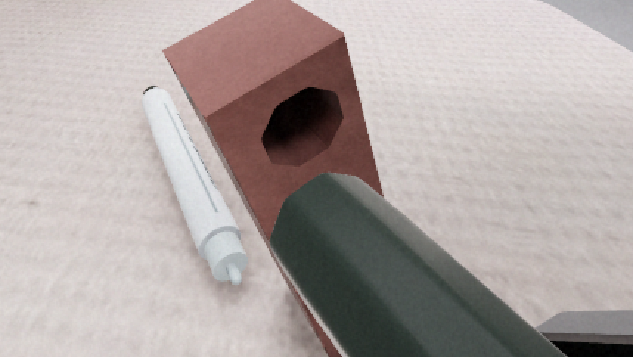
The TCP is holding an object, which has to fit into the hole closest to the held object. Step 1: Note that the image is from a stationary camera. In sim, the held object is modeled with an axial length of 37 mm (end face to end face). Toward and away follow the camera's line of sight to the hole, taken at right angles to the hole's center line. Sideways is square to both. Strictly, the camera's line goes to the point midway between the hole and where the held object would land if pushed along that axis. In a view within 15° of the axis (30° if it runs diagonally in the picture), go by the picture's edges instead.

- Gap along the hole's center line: 19.3 mm
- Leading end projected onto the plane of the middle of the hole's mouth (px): [257, 139]
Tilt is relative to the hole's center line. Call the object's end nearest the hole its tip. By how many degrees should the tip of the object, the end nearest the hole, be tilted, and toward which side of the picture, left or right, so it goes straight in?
5° to the right
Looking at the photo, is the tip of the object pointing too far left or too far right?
It's pointing too far left.
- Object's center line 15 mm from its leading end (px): [403, 314]
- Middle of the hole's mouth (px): [304, 128]
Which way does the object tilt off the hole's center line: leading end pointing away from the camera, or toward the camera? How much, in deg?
Away, 8°
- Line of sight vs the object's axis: 50°
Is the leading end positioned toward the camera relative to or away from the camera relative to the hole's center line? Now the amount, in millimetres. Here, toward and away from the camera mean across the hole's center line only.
Toward, 5.5 mm
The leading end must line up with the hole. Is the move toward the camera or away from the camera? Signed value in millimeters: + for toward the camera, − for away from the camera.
-5.5
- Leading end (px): [321, 223]
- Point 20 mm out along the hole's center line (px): [379, 207]
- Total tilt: 9°
